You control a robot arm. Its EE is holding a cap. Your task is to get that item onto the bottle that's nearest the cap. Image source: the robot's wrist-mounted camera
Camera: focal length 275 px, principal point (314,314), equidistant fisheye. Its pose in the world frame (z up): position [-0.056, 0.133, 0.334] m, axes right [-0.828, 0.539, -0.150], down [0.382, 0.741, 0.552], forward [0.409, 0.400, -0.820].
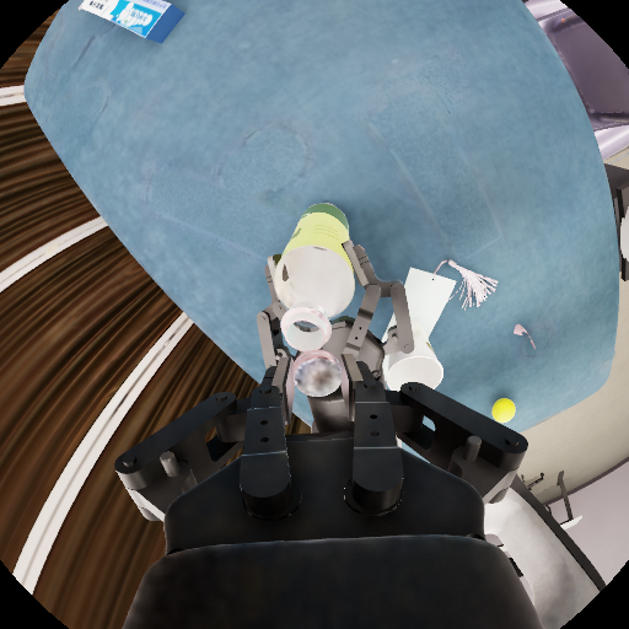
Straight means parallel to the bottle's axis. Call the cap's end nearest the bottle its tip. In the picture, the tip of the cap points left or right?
left

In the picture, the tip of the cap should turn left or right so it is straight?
right

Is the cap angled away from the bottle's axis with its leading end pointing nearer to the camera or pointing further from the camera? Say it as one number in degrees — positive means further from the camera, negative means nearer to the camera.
13

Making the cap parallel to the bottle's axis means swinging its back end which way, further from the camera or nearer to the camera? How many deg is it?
further, 13°

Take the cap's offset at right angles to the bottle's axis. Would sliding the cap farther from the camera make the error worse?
Yes

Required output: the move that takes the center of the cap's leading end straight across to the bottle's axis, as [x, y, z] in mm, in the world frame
[-1.4, -18.4, 0.0]

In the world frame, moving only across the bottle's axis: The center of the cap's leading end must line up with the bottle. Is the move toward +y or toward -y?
-y

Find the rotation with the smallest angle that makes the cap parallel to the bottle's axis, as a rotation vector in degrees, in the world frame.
[-5, 14, 0]

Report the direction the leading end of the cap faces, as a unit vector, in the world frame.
[0.25, 0.08, -0.97]
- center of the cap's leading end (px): (316,370)
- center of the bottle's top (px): (304,336)
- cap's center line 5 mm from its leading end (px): (316,375)
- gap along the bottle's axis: 0.0107 m
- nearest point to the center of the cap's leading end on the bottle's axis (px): (301,348)
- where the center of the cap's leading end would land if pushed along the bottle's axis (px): (319,358)
